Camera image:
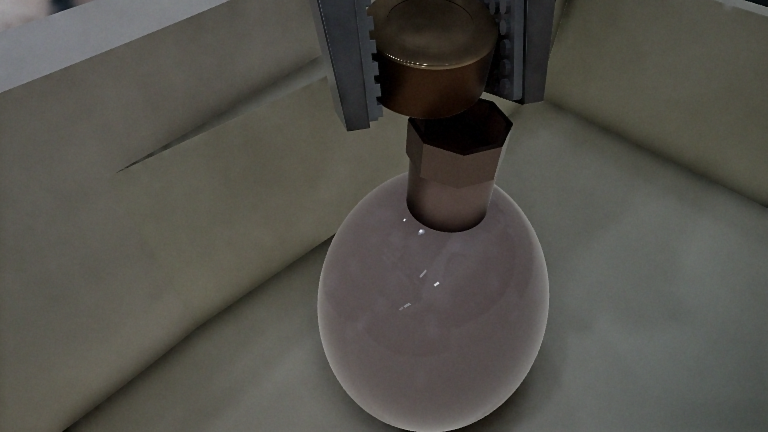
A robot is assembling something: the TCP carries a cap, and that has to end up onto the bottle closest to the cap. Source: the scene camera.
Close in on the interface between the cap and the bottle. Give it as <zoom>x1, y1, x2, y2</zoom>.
<zoom>260, 0, 550, 290</zoom>
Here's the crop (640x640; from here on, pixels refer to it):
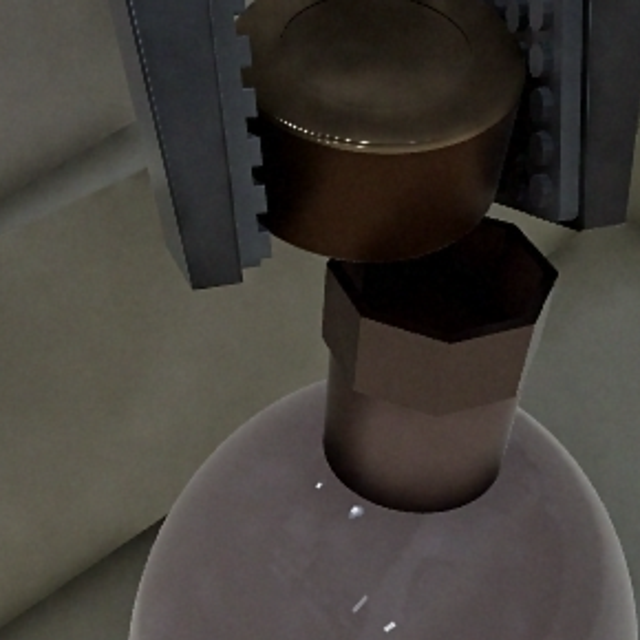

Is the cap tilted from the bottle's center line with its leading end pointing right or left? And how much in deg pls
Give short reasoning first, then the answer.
Leading end at (361, 170)
10 mm back along its center line: (370, 88)
If it were straight, that would be at (369, 81)
The difference has a component of 3.0 px right
At about 9.97 px/mm, that's 3.0 / 9.97 = 0.3 mm
Its tail end leans asin(0.3 / 10) = 2° that way, so its leading end points left
=> left, 2°

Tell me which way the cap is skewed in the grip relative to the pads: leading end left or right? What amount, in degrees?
0°

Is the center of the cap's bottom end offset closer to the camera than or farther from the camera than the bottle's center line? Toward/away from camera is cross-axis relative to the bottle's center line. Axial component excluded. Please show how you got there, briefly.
Leading end at (361, 170), bottle at (442, 267)
Gap along the axis ≈ 4.1 mm
Pushed straight on, it lands at (358, 203)
Its miss has a component of 55.6 px farther from the camera
Scale that way ≈ 5.38 px/mm
Offset = 55.6 / 5.38 = 10.3 mm
=> farther

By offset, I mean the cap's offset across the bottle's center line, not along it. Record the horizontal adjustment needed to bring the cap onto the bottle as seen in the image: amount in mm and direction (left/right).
9.8 mm right

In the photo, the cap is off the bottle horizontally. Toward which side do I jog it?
The right side

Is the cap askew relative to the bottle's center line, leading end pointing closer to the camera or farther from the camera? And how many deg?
farther, 8°

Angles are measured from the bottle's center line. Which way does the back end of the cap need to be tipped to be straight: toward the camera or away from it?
The back end needs to be tipped away from the camera.
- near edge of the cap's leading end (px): (344, 264)
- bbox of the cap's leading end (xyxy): [226, 87, 496, 266]
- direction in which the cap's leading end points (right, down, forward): [-0.02, 0.55, 0.83]
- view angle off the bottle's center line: 54°
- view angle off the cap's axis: 51°
